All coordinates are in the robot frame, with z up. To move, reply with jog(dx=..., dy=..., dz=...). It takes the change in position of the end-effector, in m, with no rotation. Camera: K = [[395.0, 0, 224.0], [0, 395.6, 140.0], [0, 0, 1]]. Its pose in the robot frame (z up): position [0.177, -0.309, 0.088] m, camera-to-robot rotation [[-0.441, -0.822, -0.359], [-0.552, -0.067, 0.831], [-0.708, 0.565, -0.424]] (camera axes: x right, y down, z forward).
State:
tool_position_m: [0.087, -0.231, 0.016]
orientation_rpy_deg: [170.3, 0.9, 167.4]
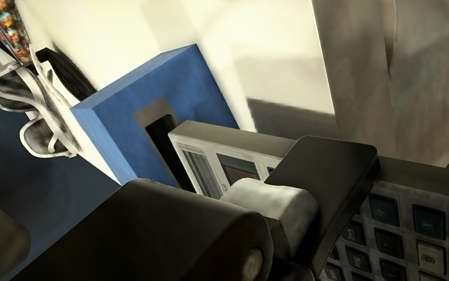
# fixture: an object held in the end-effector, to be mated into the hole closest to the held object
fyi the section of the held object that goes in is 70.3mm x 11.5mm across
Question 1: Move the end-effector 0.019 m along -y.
jog(dx=0.000, dy=-0.019, dz=0.000)
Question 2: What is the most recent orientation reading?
[170.3, 0.9, 167.4]
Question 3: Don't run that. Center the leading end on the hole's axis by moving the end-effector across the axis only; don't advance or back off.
jog(dx=0.000, dy=0.000, dz=0.000)
